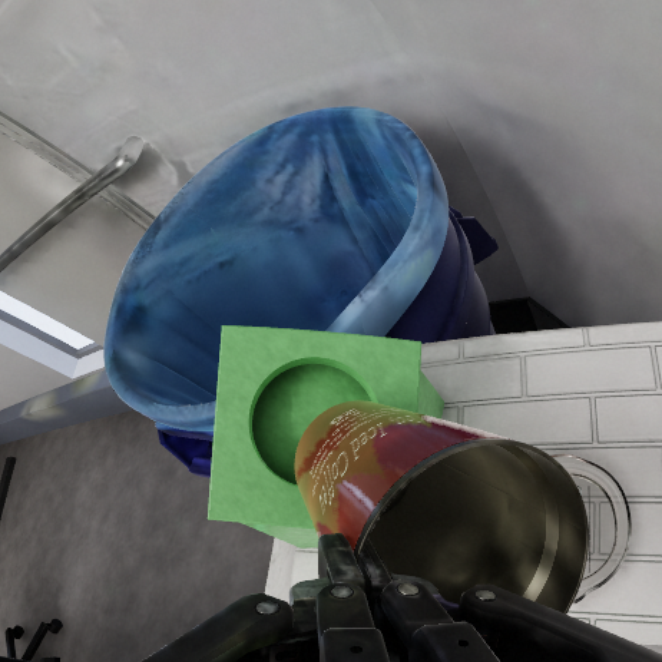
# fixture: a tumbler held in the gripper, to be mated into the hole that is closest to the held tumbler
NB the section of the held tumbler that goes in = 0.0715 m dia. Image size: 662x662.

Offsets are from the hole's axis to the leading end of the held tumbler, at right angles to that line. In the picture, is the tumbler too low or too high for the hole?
It's too low in the picture.
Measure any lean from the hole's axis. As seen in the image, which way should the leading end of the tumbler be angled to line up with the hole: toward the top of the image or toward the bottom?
bottom
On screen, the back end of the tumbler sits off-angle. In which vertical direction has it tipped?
Down
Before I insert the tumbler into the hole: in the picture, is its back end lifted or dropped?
Dropped
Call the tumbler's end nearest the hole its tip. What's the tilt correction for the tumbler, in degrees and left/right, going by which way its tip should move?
11° right
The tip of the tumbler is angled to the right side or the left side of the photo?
It is angled to the left side.
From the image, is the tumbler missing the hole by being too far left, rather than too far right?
No
